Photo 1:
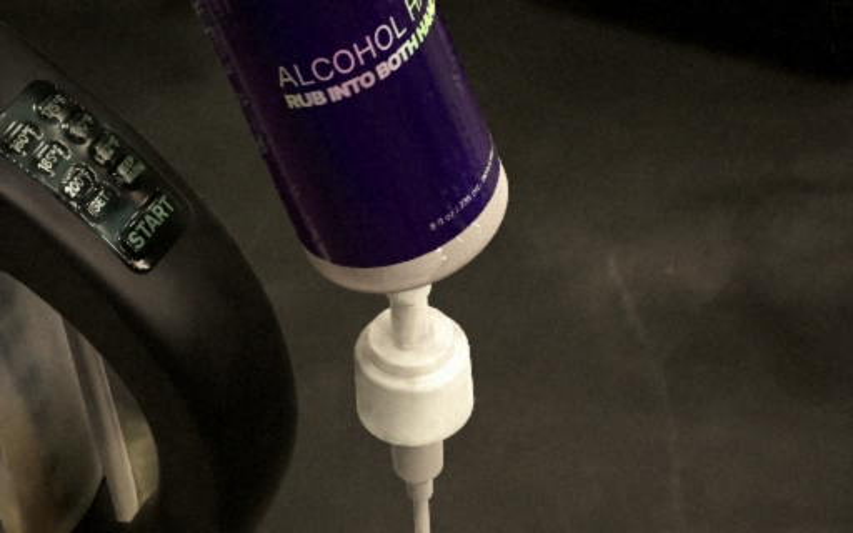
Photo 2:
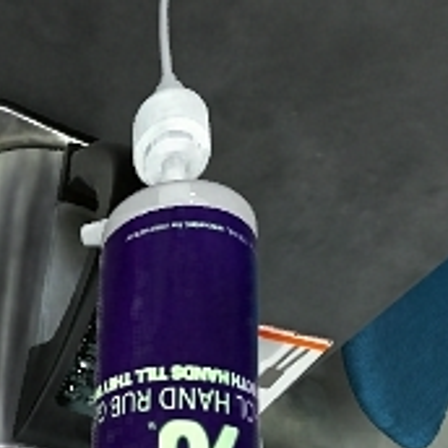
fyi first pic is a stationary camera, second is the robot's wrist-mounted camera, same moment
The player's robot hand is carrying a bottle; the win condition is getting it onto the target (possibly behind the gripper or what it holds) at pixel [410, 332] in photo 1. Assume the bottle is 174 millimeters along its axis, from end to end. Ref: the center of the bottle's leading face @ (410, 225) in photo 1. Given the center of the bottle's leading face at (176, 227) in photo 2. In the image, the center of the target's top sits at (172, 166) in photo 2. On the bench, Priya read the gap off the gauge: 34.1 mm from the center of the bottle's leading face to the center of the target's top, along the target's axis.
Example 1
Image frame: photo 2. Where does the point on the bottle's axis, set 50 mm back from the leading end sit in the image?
(174, 373)

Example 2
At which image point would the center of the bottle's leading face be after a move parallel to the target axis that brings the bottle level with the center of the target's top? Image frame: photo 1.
(417, 331)

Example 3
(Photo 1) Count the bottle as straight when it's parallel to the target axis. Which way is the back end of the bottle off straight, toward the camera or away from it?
Away from the camera, by 2°.

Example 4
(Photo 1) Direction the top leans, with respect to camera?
Away from the camera.

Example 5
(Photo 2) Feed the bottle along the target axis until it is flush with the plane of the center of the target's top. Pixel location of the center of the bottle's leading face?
(172, 162)

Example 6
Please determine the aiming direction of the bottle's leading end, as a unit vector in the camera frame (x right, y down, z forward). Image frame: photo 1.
[0.29, 0.69, 0.66]

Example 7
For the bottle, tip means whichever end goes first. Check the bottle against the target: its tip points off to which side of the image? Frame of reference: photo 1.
Right

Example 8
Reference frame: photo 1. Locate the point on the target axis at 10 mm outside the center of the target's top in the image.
(408, 301)

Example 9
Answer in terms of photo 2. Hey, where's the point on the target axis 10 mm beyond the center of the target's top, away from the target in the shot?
(173, 184)

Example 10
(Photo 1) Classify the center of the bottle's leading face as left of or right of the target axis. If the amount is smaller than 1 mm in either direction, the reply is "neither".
right

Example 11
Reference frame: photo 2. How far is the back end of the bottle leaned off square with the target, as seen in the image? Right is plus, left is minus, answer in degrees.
-4°

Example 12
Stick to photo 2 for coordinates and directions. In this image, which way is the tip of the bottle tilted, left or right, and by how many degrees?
Right, 4 degrees
